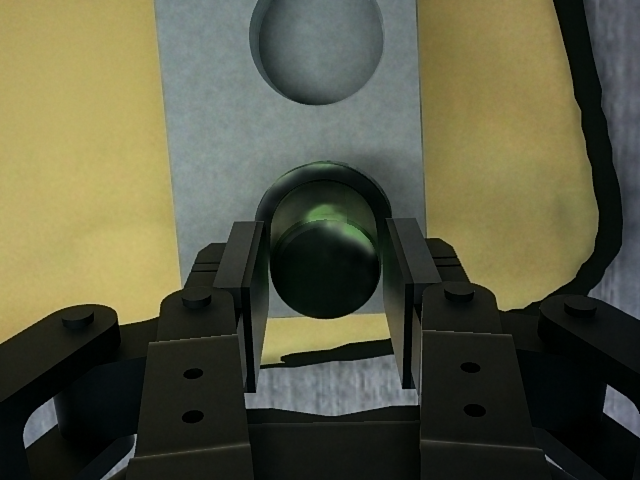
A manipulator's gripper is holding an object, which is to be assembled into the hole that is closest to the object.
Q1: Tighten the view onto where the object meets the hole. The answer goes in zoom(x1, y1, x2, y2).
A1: zoom(200, 60, 500, 360)
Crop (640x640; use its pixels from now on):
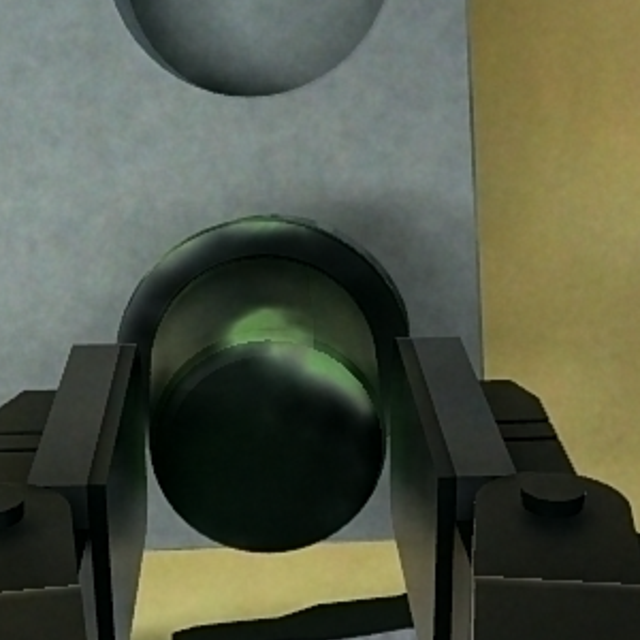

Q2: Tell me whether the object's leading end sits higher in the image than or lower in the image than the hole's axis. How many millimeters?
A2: 2.4 mm higher

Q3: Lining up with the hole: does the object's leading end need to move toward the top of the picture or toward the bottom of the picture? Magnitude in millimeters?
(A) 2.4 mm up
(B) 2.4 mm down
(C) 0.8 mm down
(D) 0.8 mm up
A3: B

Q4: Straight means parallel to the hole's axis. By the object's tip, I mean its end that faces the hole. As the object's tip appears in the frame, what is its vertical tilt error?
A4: Tip tilted up

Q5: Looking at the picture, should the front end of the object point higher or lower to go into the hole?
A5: lower

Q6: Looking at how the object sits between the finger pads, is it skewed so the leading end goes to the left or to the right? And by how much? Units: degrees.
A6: 0°
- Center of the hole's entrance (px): (274, 354)
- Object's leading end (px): (263, 361)
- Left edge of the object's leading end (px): (115, 363)
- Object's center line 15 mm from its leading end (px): (265, 404)
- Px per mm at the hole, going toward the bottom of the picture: 7.6

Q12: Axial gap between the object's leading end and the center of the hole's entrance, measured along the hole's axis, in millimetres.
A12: Hard to tell when looking along the axis: probably 18 to 38 mm. A side view would settle it.
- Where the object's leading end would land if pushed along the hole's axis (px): (273, 336)
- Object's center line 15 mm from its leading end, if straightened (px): (254, 381)
